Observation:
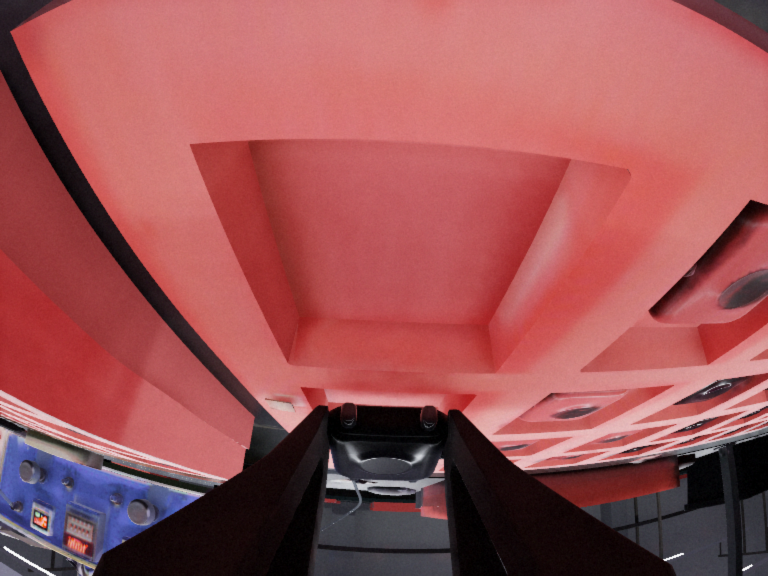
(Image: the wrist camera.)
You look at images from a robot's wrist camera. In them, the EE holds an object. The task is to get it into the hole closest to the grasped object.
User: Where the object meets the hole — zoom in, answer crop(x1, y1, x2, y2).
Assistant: crop(110, 166, 520, 576)
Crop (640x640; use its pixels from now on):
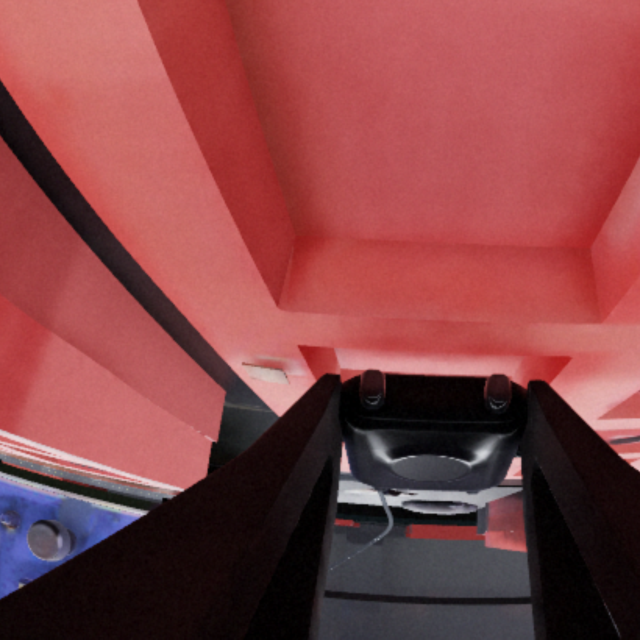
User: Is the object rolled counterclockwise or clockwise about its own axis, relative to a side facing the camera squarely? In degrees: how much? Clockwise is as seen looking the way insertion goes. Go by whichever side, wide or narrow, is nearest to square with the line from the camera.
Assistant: Clockwise, 1°
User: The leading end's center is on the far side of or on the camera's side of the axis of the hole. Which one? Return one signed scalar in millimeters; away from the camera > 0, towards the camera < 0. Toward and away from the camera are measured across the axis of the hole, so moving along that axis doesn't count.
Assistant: -6.4
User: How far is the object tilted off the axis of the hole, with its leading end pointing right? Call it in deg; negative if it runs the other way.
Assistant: -1
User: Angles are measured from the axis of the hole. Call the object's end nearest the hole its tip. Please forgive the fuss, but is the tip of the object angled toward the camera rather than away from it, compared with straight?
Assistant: No
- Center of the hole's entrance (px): (429, 392)
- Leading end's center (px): (431, 421)
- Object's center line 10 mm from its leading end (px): (430, 466)
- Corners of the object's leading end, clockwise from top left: (337, 366), (533, 373), (502, 460), (353, 454)
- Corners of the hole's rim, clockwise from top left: (295, 341), (575, 354), (515, 421), (333, 412)
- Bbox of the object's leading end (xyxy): [337, 366, 533, 460]
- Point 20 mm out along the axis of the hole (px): (425, 483)
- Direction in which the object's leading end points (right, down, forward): [0.03, -0.68, 0.73]
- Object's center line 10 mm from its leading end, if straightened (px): (429, 469)
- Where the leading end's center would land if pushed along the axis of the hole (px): (432, 385)
